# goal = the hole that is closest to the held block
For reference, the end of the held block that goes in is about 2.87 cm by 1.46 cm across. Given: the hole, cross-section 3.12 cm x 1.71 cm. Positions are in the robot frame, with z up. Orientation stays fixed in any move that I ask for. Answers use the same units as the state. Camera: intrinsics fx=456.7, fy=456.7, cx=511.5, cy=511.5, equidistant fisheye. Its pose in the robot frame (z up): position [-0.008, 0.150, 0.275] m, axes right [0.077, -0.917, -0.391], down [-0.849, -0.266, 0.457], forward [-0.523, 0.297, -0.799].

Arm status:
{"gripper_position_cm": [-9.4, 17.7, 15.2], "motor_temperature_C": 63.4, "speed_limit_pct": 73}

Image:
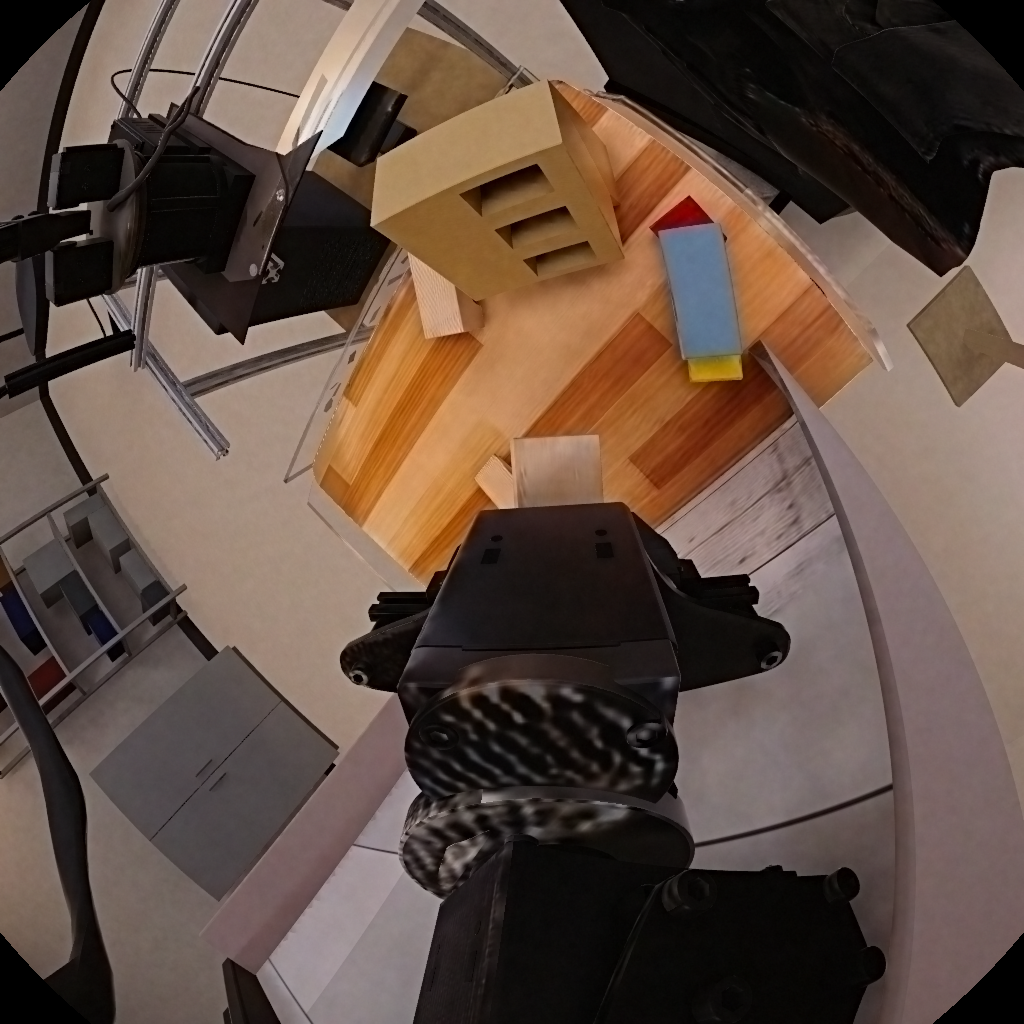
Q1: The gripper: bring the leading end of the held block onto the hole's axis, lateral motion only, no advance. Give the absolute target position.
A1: [-9.5, 17.5, 14.9]

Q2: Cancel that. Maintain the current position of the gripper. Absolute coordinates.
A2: [-9.4, 17.7, 15.2]

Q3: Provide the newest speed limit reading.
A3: 73%
